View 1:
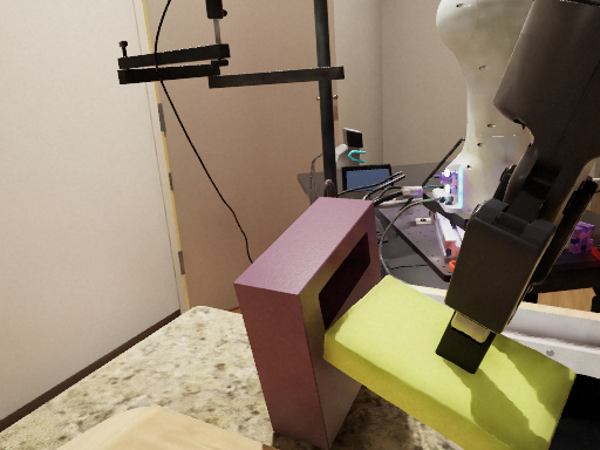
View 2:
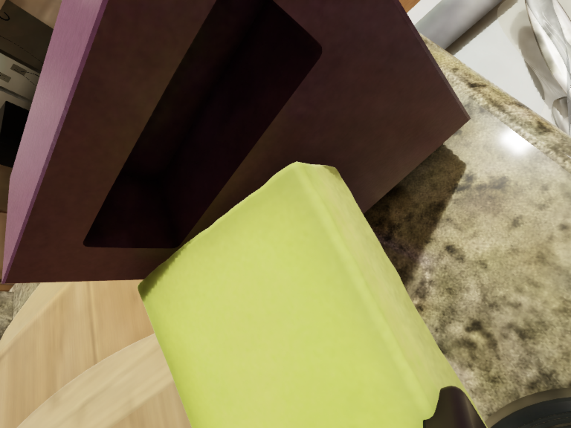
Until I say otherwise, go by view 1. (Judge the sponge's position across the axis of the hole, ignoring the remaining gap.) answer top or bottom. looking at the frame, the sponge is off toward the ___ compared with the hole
bottom

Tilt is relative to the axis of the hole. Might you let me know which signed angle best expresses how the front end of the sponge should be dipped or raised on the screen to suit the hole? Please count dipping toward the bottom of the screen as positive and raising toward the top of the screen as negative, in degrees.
+19°

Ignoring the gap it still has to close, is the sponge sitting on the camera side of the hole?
Yes
